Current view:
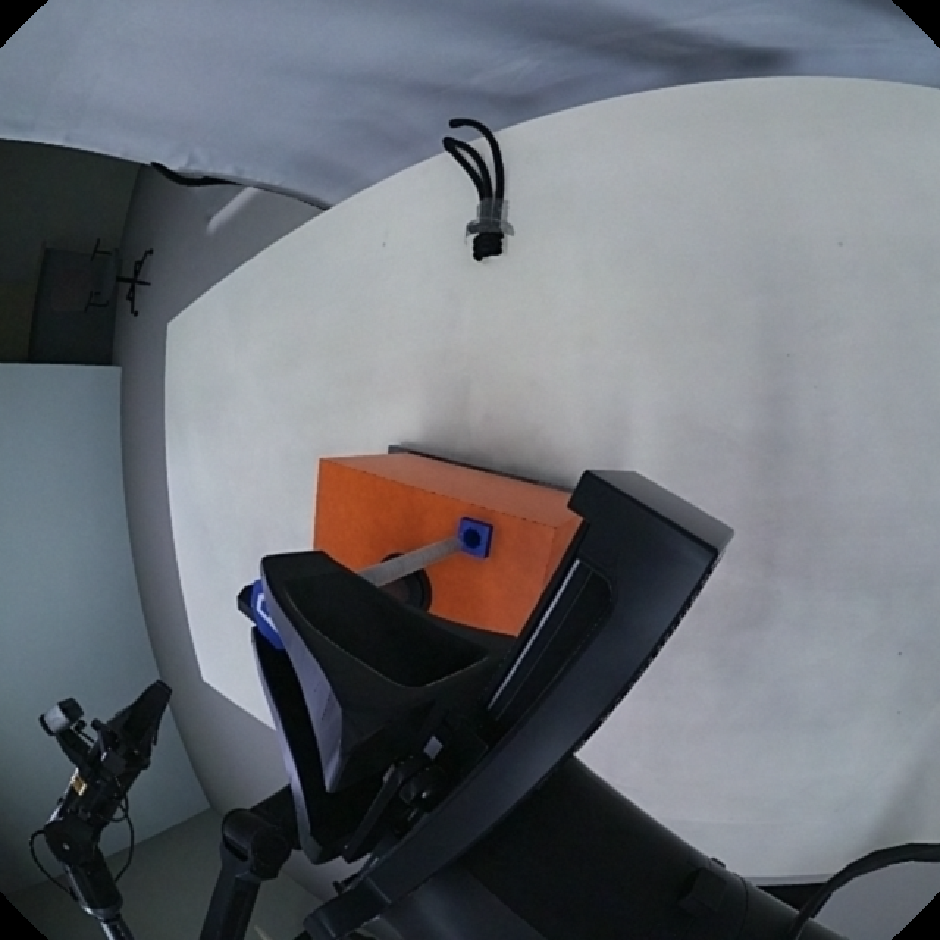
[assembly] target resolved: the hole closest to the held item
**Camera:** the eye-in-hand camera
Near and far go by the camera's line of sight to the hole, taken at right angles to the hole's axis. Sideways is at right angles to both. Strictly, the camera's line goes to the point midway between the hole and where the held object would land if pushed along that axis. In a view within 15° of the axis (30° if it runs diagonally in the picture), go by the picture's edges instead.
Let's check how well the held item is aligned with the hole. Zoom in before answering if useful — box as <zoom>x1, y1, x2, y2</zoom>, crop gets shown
<zoom>370, 480, 520, 630</zoom>
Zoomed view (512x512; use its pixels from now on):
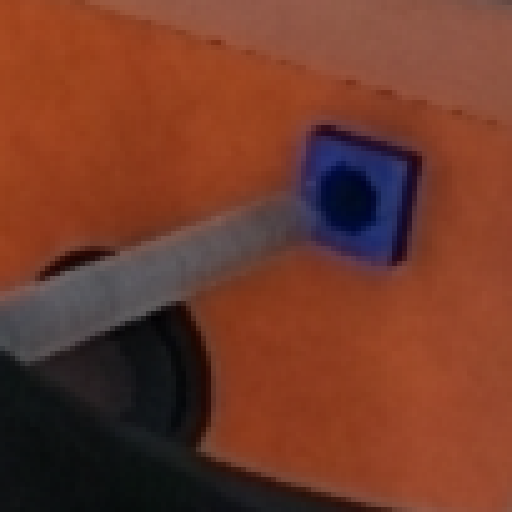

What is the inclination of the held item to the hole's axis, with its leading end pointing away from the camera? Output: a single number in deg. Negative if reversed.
+1

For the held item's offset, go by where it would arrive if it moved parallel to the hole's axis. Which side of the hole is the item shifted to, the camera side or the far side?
The far side, 2 mm.

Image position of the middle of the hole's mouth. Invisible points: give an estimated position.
(348, 199)

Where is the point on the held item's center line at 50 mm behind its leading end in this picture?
(76, 305)

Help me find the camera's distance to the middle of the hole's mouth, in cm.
21.9 cm

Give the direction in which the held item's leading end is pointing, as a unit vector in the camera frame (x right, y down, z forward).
[0.49, -0.07, 0.87]

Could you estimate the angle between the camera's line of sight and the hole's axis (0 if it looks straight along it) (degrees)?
32°

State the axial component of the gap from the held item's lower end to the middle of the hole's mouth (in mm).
10 mm

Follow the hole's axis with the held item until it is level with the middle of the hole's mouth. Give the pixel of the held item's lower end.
(337, 201)

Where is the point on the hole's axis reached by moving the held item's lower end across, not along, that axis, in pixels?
(310, 214)

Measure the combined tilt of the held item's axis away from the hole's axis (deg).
1°
